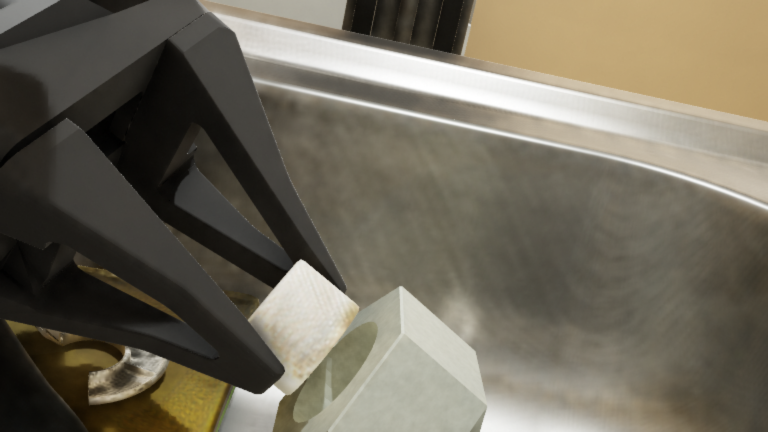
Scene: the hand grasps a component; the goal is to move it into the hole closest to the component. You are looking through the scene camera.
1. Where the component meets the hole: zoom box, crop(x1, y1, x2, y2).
crop(210, 212, 430, 432)
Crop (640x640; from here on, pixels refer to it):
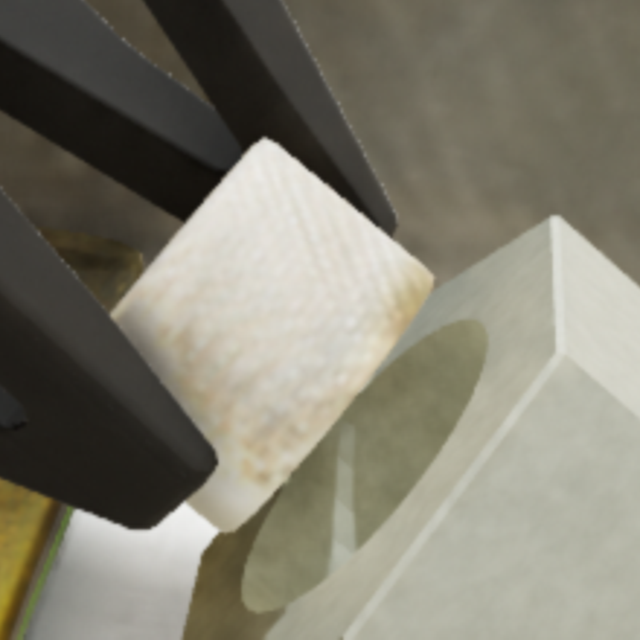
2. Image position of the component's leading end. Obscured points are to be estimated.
(332, 405)
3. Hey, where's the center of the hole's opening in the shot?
(363, 461)
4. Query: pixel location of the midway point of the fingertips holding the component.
(282, 377)
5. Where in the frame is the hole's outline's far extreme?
(326, 429)
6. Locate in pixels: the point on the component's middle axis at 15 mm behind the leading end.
(203, 298)
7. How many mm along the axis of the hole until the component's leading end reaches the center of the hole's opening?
5.0 mm
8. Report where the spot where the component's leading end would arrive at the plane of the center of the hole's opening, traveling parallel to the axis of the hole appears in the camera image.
(373, 439)
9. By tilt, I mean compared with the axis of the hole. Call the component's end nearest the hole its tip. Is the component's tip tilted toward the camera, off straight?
Yes.
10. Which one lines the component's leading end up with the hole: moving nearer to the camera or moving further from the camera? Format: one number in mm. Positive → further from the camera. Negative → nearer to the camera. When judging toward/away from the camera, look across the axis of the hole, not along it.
-1.8
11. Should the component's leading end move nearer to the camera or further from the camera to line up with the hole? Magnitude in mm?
Nearer, 1.8 mm
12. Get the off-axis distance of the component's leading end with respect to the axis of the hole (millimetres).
2.7 mm
